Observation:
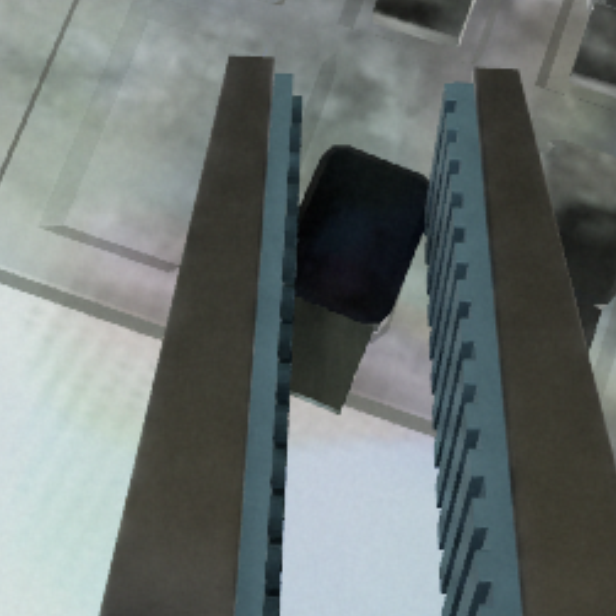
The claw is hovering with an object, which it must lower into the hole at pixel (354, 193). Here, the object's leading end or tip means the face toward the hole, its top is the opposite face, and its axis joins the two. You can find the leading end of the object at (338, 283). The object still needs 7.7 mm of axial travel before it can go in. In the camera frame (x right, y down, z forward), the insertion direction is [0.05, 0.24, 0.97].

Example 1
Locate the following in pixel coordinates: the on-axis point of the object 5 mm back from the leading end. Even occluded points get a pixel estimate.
(339, 274)
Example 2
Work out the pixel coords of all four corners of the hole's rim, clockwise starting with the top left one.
(327, 50), (469, 95), (382, 346), (235, 295)
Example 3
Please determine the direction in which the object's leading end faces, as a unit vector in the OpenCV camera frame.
[-0.03, 0.29, 0.96]
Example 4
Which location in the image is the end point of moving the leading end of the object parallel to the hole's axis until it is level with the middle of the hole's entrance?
(341, 293)
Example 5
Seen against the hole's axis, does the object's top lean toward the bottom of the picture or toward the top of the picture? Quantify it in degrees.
3° up
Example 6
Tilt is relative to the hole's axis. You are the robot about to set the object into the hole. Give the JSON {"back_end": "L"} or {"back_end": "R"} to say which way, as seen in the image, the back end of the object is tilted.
{"back_end": "R"}
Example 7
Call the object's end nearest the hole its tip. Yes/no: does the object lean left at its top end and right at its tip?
no
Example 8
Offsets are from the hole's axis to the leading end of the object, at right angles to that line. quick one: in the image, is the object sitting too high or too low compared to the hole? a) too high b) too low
b
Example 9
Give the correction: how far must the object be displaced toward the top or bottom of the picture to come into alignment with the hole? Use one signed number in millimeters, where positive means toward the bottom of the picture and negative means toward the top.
-13 mm
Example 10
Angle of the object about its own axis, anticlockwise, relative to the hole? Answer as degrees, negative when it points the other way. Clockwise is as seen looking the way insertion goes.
-2
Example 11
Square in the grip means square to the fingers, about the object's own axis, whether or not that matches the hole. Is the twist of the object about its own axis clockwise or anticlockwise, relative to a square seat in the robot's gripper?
clockwise
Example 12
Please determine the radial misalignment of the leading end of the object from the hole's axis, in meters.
0.013
